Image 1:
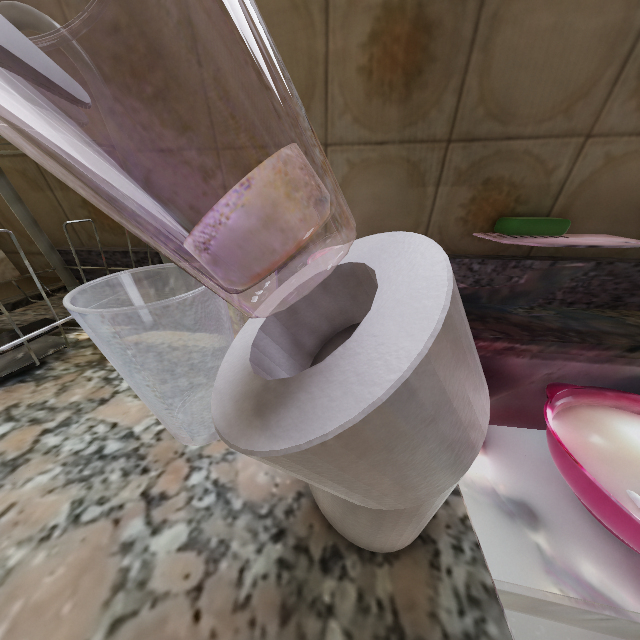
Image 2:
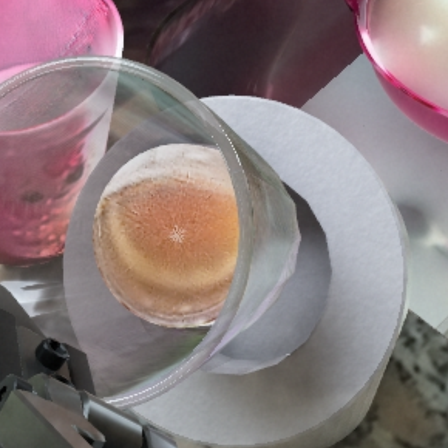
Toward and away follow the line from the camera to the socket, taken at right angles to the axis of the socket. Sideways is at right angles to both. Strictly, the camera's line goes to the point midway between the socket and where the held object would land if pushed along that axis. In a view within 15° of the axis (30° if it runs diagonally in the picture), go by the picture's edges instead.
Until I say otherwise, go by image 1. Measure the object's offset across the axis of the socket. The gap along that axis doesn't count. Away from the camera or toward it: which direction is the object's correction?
Toward the camera.
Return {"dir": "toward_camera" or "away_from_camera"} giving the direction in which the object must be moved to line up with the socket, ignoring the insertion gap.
{"dir": "toward_camera"}
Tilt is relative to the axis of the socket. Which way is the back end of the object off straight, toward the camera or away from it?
Away from the camera, by 2°.
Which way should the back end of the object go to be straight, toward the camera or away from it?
Toward the camera, by 2°.
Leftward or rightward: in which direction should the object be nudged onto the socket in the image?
Leftward
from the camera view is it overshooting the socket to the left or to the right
to the right
